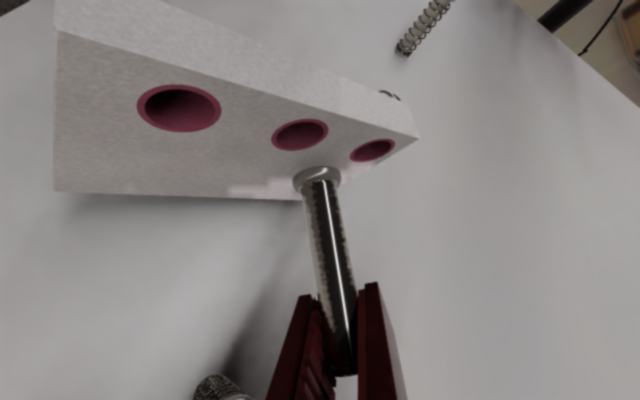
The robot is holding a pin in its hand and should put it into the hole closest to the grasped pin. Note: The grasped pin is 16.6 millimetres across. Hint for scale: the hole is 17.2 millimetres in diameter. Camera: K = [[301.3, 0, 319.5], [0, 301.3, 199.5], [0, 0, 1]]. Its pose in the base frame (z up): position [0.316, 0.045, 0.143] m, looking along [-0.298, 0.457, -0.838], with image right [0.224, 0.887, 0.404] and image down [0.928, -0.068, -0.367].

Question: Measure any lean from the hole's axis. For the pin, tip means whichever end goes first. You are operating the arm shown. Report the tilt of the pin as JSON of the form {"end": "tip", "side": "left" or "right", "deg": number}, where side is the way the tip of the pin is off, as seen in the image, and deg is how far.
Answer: {"end": "tip", "side": "right", "deg": 3.2}
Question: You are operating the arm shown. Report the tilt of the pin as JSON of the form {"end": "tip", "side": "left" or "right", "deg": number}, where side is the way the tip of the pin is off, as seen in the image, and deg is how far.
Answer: {"end": "tip", "side": "right", "deg": 3.2}
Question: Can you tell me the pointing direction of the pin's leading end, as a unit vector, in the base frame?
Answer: [-1.00, 0.05, 0.02]
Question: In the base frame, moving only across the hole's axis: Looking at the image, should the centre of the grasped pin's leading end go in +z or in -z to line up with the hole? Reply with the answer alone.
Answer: -z
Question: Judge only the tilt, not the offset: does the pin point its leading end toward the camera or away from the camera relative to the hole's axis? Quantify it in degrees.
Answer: Away, 0.6°
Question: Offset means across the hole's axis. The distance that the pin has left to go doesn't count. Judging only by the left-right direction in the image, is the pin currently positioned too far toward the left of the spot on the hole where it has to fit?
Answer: No
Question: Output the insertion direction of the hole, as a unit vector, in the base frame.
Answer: [-1.00, 0.00, 0.00]
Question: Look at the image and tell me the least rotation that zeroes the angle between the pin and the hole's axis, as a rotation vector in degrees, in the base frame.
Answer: [0, -1, 3]
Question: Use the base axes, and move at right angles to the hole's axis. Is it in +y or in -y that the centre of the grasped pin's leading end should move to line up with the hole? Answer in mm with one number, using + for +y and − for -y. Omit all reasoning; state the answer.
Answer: -1.8
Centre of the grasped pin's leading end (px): [316, 175]
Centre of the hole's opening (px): [300, 136]
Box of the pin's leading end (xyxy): [291, 164, 340, 185]
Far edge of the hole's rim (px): [303, 147]
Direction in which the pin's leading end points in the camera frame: [-0.17, -0.94, 0.31]
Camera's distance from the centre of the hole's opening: 11.0 cm
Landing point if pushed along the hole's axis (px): [305, 134]
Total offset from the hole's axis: 2.1 mm
